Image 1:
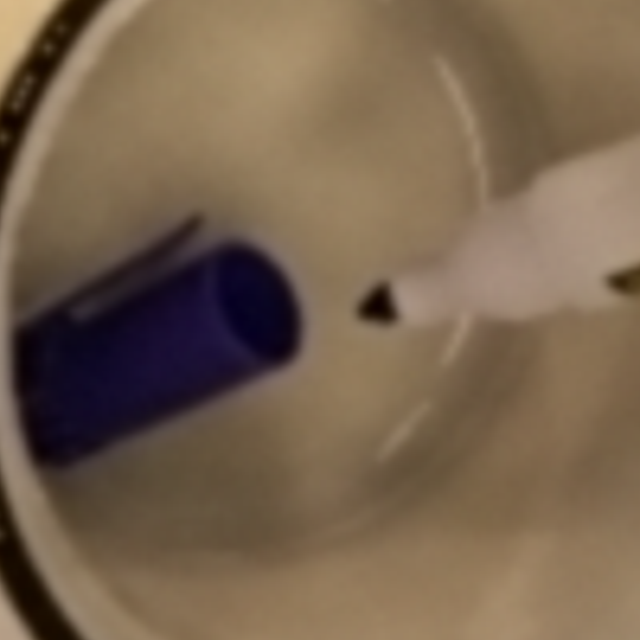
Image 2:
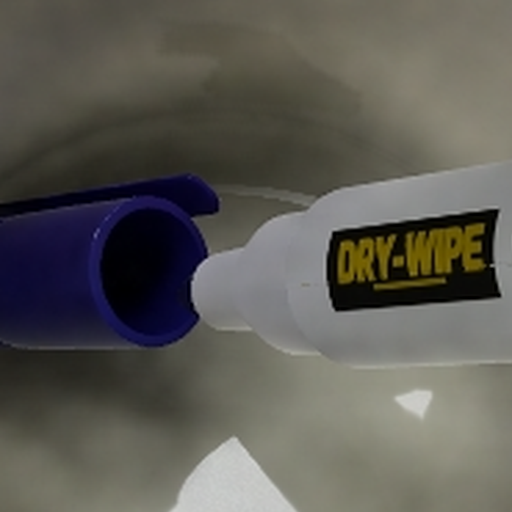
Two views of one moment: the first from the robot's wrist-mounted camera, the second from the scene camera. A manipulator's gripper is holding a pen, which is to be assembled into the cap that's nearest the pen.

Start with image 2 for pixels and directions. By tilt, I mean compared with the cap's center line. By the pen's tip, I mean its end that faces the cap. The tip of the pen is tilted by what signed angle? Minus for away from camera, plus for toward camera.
-6.9°

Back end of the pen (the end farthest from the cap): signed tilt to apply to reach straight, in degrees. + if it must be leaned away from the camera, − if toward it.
6.9°

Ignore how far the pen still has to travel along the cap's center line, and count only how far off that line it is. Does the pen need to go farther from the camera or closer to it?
Farther from the camera, by 5.5 mm.

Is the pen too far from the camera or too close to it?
Too close to the camera, by 5.5 mm.

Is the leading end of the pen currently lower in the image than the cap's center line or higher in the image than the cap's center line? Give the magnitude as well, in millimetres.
lower, 2.6 mm
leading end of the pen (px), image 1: [359, 313]
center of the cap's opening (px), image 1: [257, 303]
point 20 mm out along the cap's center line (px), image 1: [395, 233]
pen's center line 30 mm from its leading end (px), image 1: [582, 235]
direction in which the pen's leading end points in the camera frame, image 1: [-0.84, 0.32, 0.43]
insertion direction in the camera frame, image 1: [-0.83, 0.42, 0.37]
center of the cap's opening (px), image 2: [153, 271]
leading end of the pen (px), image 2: [182, 296]
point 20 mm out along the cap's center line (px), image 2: [281, 261]
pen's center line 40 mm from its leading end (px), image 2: [448, 268]
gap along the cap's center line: 11.5 mm
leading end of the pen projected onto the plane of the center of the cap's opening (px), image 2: [111, 300]
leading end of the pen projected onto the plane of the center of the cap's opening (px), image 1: [280, 352]

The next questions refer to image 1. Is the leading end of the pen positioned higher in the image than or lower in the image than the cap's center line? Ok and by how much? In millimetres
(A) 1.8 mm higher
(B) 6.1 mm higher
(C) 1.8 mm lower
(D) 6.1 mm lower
D

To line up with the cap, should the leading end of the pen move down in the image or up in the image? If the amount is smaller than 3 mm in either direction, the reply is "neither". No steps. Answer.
up
